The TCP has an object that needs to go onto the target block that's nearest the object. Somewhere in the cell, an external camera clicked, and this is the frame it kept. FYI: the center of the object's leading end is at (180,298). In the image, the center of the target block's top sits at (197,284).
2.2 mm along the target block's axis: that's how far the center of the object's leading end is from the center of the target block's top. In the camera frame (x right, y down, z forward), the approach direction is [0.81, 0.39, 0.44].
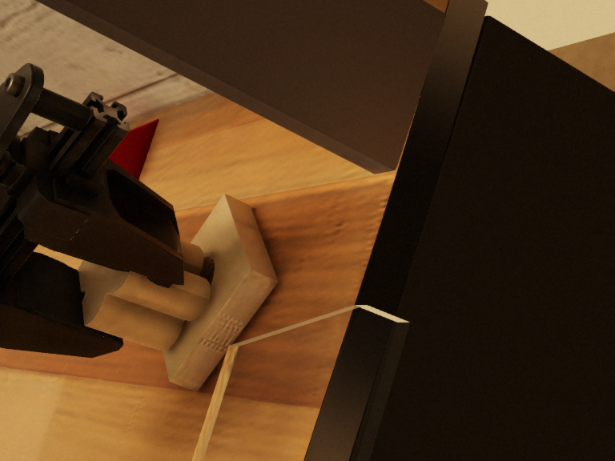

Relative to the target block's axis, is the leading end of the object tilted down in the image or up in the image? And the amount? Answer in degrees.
Up, 3 degrees
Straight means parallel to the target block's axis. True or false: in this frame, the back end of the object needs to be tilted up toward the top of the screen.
True
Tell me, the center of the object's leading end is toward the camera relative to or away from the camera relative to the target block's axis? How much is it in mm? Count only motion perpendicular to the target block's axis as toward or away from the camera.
Away, 2 mm
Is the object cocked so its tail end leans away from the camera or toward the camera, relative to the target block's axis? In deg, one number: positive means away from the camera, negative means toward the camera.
-7
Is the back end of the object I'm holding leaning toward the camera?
Yes.
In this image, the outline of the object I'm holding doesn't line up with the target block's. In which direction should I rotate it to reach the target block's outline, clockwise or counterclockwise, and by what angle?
Counterclockwise, 11°.
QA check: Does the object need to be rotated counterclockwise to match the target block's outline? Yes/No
Yes
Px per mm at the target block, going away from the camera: 1.3
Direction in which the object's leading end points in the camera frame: [0.77, 0.32, 0.55]
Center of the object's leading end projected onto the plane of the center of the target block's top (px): (187,301)
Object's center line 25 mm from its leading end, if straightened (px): (104,266)
